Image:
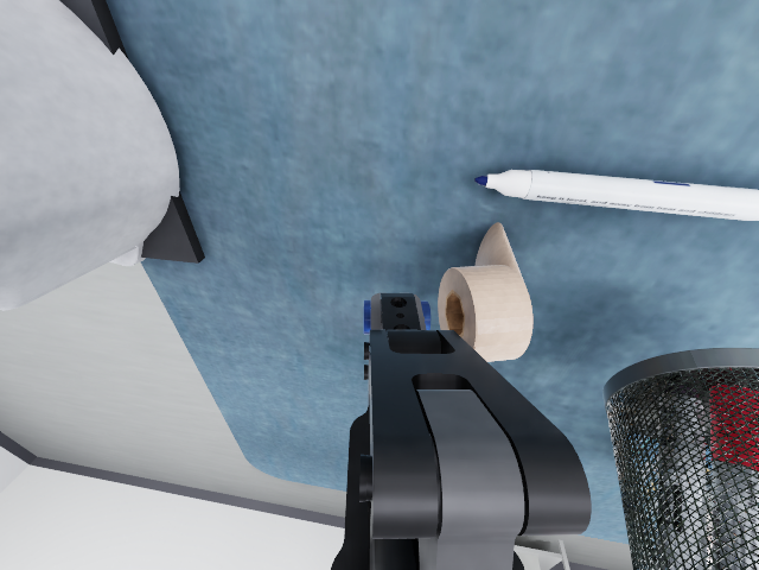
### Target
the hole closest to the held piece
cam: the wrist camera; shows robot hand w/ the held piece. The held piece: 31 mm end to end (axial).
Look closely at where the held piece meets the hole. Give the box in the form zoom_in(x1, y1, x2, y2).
zoom_in(320, 230, 480, 390)
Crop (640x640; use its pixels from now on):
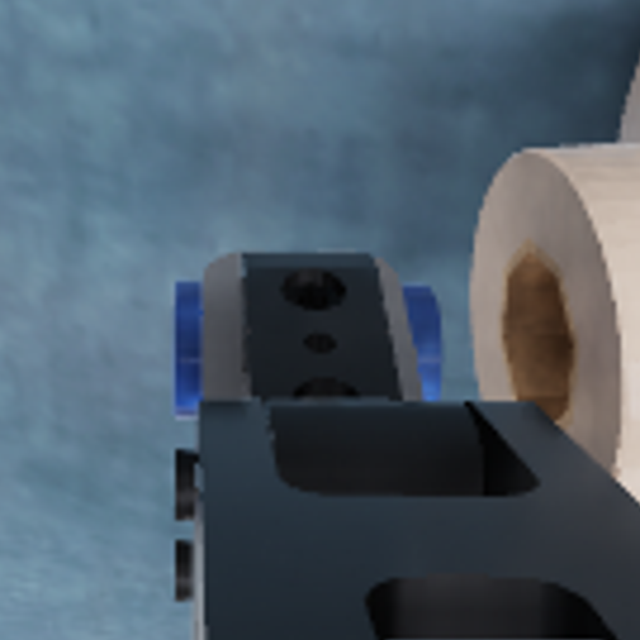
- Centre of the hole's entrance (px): [535, 341]
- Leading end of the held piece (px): [429, 348]
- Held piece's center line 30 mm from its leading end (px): [183, 349]
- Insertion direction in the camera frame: [0.99, -0.06, 0.15]
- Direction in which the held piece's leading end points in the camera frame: [1.00, 0.00, 0.05]
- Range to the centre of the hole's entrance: 15.0 cm
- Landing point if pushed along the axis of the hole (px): [523, 341]
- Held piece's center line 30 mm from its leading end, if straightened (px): [185, 367]

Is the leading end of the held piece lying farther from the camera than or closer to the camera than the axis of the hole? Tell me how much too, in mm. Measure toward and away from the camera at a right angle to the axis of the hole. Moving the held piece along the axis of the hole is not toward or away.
Farther, 3.8 mm

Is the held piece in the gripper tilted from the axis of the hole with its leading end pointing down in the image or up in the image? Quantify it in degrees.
Down, 4°

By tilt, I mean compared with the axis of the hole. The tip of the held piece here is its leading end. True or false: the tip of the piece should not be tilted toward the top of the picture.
False
